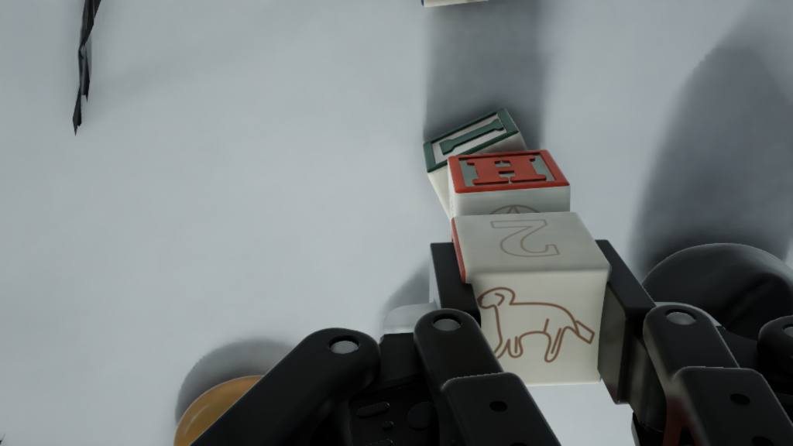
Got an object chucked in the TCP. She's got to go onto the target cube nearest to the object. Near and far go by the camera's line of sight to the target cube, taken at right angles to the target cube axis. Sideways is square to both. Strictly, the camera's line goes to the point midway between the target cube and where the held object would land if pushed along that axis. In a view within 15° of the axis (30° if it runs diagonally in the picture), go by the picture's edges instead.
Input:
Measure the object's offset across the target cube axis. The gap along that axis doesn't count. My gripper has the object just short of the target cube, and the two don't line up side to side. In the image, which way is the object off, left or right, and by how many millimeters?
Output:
Left, 2.4 mm

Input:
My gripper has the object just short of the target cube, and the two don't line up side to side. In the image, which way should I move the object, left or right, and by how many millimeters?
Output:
Right, 2.4 mm

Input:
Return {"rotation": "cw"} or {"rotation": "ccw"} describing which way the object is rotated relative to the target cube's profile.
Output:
{"rotation": "cw"}

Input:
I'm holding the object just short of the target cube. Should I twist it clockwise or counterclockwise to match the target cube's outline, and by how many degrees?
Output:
Counterclockwise, 2 degrees.

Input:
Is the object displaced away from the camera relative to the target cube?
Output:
Yes

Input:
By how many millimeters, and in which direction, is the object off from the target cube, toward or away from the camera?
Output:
1.7 mm away from the camera
